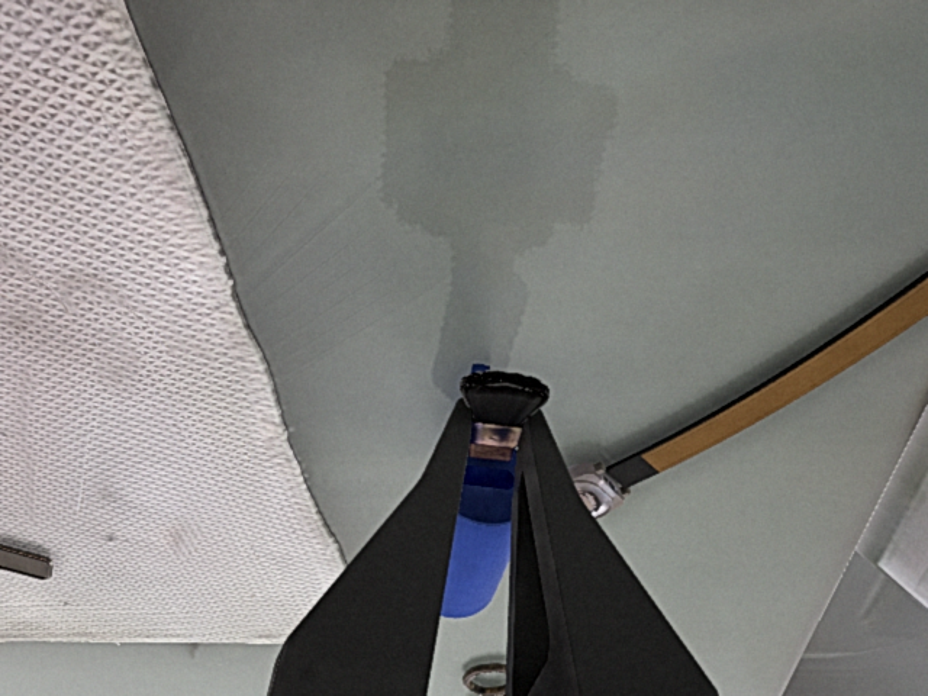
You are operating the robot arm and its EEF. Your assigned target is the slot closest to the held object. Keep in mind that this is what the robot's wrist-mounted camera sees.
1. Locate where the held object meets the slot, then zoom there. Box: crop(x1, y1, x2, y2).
crop(390, 320, 620, 550)
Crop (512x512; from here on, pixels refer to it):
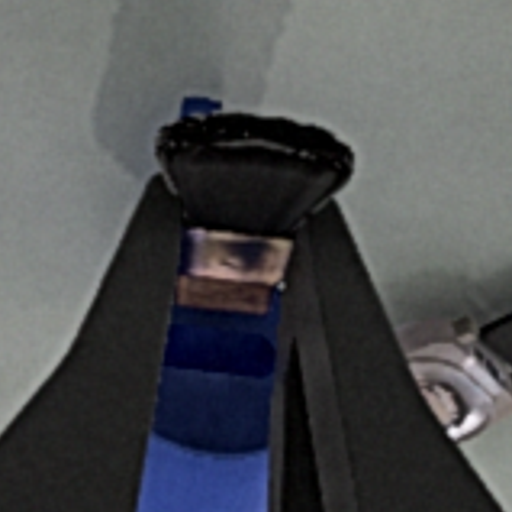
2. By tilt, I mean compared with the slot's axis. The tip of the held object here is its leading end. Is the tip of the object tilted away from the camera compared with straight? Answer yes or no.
yes
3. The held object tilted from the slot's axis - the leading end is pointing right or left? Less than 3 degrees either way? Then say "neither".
neither
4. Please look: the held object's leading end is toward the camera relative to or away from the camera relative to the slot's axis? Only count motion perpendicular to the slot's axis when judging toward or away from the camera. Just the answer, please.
Away
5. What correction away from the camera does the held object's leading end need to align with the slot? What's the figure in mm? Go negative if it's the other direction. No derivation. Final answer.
-4.8
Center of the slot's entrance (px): (210, 349)
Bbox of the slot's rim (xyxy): [142, 322, 278, 377]
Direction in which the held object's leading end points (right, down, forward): [-0.06, 0.53, 0.85]
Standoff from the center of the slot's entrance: 3.3 mm
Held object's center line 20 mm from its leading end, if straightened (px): (260, 182)
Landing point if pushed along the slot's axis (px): (215, 317)
